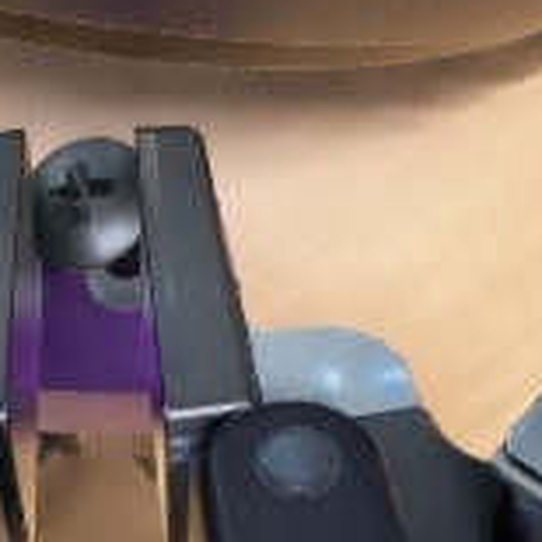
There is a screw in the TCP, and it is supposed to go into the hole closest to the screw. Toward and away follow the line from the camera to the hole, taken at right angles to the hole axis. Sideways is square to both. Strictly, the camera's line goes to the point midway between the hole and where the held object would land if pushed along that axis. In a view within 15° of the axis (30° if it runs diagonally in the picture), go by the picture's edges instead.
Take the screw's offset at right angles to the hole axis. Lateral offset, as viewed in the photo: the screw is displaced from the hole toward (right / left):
Right
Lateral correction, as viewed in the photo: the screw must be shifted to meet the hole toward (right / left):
Left
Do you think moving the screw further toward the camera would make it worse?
Yes
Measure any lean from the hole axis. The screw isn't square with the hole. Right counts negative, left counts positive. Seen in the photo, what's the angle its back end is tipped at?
6°
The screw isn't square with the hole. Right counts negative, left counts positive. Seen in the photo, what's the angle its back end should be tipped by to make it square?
-6°
